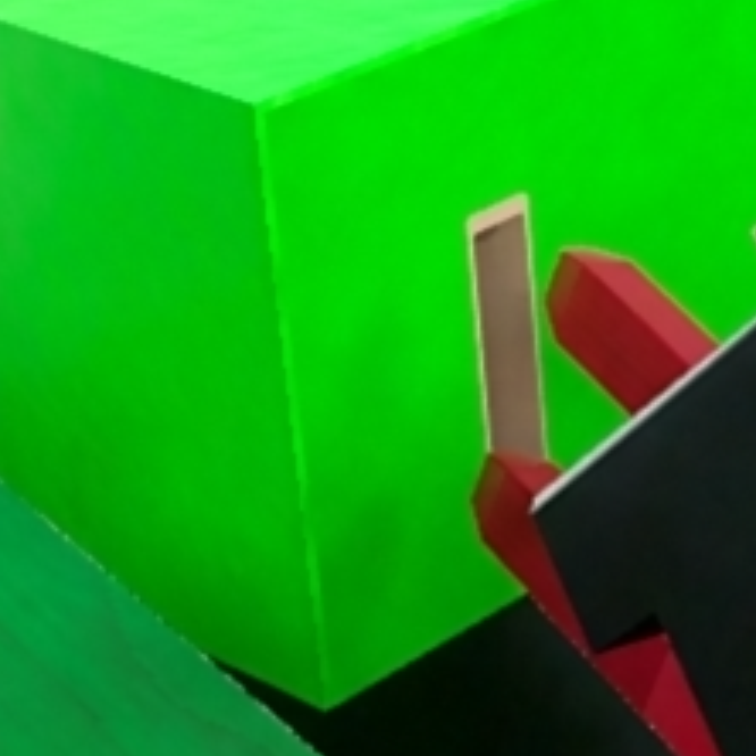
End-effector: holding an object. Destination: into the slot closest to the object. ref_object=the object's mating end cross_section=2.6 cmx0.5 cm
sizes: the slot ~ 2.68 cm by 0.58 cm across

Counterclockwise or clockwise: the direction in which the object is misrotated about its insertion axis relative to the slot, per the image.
clockwise
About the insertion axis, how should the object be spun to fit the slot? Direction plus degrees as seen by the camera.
CCW 13.8°
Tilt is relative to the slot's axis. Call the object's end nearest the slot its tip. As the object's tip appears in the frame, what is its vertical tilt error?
Tip tilted up
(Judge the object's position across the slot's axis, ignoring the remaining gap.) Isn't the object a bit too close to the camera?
Yes
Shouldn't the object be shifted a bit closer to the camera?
No
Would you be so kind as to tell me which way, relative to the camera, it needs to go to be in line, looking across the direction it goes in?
Away from the camera
